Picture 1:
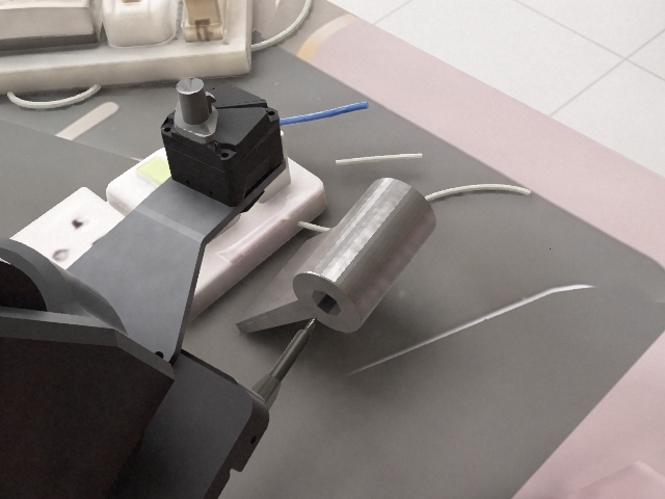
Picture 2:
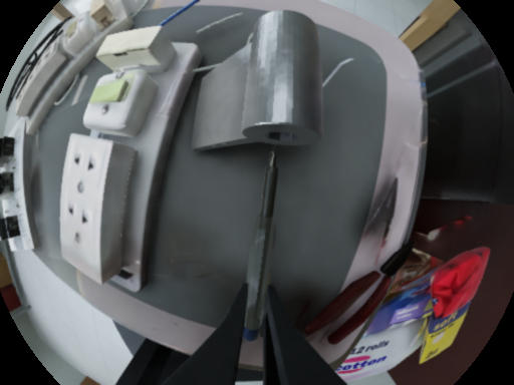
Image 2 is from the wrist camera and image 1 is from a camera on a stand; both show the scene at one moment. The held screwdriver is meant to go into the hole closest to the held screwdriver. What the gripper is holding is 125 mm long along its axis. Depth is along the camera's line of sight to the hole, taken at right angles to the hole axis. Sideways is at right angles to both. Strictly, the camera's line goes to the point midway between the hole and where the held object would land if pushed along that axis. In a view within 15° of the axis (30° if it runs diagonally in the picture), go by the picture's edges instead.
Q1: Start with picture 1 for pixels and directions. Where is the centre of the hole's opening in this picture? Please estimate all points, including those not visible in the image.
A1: [326, 303]

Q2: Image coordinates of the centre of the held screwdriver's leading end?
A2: [317, 316]

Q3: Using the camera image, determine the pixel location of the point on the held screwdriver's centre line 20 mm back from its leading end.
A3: [288, 358]

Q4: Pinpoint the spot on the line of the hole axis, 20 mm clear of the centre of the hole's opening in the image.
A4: [296, 339]

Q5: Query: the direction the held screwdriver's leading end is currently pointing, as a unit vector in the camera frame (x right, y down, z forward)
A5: [0.54, -0.77, 0.35]

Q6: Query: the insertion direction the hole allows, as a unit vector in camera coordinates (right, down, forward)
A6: [0.55, -0.66, 0.51]

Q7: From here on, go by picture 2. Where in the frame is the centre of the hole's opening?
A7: [281, 136]

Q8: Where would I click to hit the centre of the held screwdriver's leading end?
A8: [274, 147]

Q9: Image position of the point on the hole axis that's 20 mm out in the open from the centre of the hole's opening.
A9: [278, 187]

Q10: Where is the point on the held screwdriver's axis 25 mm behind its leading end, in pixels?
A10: [267, 204]

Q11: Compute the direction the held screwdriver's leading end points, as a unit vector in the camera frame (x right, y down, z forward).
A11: [0.10, -0.97, -0.24]

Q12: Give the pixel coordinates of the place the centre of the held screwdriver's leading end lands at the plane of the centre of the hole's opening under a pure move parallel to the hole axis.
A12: [274, 139]

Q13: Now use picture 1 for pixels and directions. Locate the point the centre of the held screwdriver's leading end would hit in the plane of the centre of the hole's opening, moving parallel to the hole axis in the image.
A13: [322, 309]

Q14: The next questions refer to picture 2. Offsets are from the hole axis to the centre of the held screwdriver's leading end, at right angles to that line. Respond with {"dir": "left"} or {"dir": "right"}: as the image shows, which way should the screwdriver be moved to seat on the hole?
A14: {"dir": "right"}

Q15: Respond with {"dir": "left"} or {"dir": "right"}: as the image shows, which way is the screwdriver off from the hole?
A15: {"dir": "left"}

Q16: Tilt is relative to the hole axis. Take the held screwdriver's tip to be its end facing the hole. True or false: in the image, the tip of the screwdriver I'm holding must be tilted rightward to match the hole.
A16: False

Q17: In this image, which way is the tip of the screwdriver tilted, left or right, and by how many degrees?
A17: Right, 2 degrees

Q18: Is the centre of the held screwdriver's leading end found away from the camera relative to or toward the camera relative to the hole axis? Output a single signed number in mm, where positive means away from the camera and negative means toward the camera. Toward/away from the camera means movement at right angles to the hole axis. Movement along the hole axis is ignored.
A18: 5.4

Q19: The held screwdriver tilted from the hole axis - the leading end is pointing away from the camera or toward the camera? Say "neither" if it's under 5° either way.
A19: Toward

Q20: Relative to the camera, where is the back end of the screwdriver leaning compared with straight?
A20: Away from the camera

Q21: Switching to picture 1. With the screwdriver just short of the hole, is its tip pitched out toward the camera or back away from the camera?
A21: Out toward the camera

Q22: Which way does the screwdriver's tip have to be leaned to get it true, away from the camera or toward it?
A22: Away
